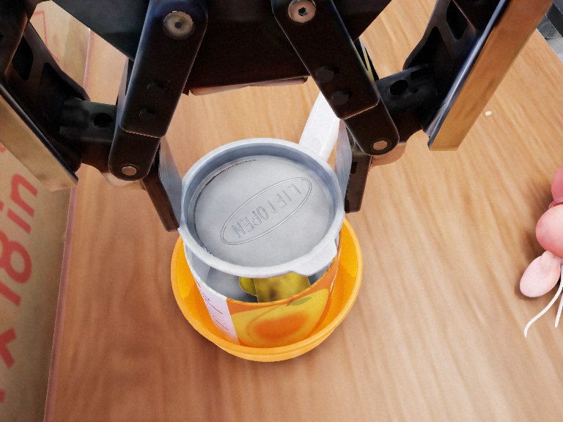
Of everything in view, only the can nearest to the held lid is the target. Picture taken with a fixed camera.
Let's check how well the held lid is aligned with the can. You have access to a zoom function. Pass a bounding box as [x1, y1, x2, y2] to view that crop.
[110, 90, 420, 400]
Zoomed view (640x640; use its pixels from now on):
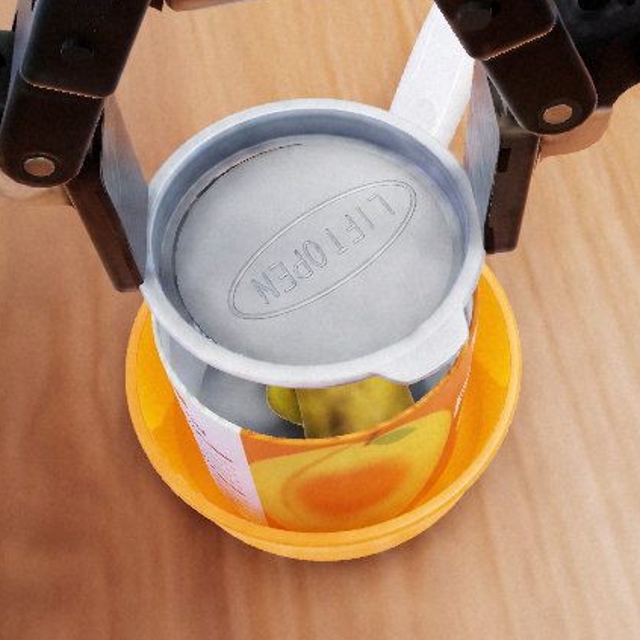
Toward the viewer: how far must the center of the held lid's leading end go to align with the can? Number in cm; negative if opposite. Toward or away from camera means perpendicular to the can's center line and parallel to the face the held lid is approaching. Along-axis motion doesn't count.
+0.6
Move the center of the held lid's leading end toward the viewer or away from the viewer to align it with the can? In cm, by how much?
toward, 0.6 cm
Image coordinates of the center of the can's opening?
(314, 293)
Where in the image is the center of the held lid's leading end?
(312, 252)
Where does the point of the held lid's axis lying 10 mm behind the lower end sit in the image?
(309, 222)
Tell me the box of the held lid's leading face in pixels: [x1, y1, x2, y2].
[159, 137, 467, 391]
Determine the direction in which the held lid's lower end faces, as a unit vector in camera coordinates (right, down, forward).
[0.03, 0.57, 0.82]
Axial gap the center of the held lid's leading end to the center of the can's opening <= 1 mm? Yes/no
no
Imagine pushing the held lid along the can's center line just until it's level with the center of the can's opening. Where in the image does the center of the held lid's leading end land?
(314, 266)
